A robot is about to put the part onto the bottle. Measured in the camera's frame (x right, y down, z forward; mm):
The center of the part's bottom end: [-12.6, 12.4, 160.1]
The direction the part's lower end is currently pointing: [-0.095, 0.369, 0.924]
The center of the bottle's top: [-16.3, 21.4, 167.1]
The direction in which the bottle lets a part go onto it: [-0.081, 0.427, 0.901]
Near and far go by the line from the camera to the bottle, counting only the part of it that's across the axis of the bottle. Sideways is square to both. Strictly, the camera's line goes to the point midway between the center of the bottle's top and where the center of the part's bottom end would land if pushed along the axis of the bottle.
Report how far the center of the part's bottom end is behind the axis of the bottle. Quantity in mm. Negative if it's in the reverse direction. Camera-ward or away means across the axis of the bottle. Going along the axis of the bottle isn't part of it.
+5.0
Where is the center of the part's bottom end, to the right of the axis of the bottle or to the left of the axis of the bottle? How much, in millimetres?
Right, 3.0 mm
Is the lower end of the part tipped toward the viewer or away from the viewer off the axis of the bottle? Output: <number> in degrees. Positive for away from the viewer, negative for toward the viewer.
+4
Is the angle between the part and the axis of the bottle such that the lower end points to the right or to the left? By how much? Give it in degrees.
Left, 1°
